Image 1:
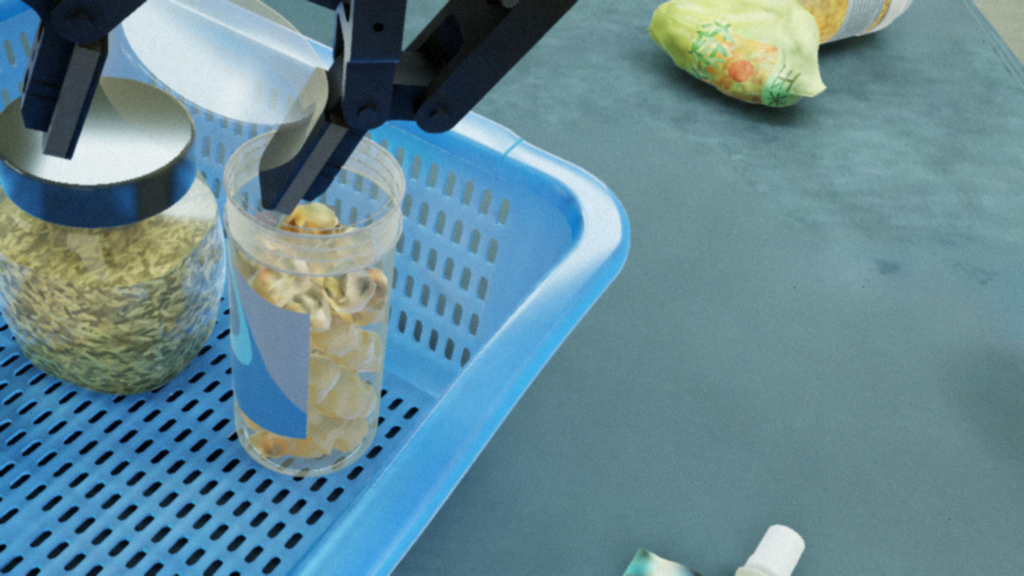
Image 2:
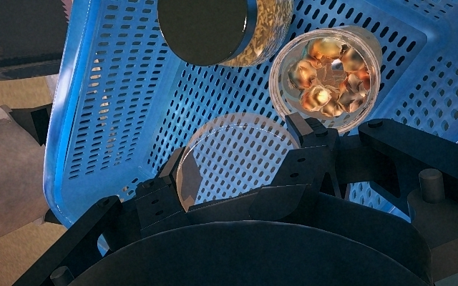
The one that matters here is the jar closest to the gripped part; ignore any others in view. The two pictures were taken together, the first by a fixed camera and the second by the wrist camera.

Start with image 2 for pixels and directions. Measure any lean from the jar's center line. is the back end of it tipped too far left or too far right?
right
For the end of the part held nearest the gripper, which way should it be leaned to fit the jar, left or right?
left
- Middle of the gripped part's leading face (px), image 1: [206, 91]
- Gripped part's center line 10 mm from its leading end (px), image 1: [220, 62]
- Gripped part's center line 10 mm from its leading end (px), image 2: [242, 181]
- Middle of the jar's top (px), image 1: [315, 177]
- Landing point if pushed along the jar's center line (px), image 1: [212, 231]
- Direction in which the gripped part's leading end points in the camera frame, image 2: [0.03, -0.36, 0.93]
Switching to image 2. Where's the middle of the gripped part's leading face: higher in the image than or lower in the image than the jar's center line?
Lower
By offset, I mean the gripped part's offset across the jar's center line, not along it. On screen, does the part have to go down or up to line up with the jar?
Up
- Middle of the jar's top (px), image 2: [319, 86]
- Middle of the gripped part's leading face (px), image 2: [242, 170]
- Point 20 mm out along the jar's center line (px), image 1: [317, 123]
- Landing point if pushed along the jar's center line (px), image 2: [273, 138]
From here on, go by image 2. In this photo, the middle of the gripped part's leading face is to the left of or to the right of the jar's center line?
Left
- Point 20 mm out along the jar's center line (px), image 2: [311, 94]
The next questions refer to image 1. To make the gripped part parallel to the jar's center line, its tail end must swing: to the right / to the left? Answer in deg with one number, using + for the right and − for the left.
-22
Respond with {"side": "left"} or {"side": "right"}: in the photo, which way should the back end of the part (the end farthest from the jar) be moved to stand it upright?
{"side": "left"}
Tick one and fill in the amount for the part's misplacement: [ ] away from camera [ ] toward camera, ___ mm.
Toward camera, 26 mm
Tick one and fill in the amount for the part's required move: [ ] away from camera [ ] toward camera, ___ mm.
Away from camera, 26 mm
